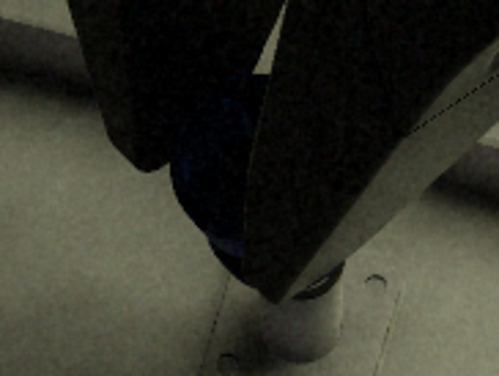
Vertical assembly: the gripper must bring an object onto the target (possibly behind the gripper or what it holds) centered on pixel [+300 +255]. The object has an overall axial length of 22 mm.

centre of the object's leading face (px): (286, 214)
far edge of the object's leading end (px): (282, 133)
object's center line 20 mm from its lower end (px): (229, 131)
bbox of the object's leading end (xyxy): [210, 132, 365, 294]
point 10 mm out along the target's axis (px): (299, 201)
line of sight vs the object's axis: 22°
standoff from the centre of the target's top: 5 mm
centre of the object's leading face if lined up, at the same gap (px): (299, 228)
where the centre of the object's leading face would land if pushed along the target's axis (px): (287, 241)
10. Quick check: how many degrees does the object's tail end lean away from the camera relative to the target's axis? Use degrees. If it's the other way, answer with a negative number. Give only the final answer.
-10
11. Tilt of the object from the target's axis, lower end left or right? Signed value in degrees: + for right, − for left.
12
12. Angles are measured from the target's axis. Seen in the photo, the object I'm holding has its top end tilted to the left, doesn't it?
Yes
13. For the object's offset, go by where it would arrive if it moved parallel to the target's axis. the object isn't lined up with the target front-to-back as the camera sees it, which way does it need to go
forward, toward the camera
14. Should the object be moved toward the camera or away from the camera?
toward the camera
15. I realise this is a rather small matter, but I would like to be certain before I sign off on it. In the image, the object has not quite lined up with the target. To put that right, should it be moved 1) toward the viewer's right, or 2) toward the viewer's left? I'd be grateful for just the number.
1
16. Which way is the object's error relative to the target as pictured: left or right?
Left
